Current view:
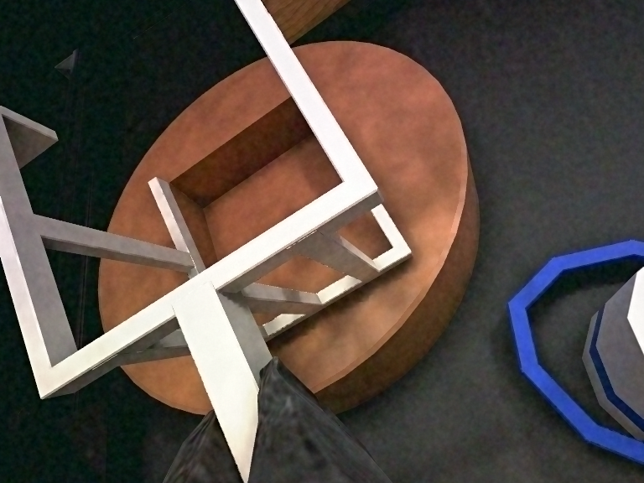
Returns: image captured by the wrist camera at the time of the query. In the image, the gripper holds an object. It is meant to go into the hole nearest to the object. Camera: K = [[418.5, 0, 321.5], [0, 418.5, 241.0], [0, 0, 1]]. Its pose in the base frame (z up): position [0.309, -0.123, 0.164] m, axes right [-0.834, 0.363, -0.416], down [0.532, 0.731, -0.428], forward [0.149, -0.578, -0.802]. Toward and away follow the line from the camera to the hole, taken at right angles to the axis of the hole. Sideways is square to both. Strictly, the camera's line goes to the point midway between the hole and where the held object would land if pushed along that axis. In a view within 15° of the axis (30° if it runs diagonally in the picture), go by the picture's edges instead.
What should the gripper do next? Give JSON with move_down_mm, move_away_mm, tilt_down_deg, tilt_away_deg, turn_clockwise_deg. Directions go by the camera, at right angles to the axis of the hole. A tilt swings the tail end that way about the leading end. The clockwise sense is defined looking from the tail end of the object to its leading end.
{"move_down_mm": -1.1, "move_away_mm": 29.8, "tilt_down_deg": -6, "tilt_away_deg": 18, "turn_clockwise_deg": -1}
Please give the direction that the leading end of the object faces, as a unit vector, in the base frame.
[0.00, -0.32, -0.95]
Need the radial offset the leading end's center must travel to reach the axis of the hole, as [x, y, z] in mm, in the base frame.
[8.1, -28.7, 0.0]
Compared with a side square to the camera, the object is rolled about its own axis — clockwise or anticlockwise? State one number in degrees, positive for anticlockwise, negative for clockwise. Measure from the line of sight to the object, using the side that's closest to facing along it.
-30.1
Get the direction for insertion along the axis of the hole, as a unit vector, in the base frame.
[0.00, 0.00, -1.00]
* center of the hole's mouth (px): [251, 194]
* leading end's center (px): [272, 218]
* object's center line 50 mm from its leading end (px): [189, 170]
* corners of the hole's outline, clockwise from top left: [168, 182], [294, 93], [366, 210], [200, 316]
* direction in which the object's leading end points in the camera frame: [0.28, 0.17, 0.94]
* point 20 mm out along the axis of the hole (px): [222, 166]
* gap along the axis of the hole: 12.6 mm
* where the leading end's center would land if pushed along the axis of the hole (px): [290, 234]
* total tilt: 18.7 degrees
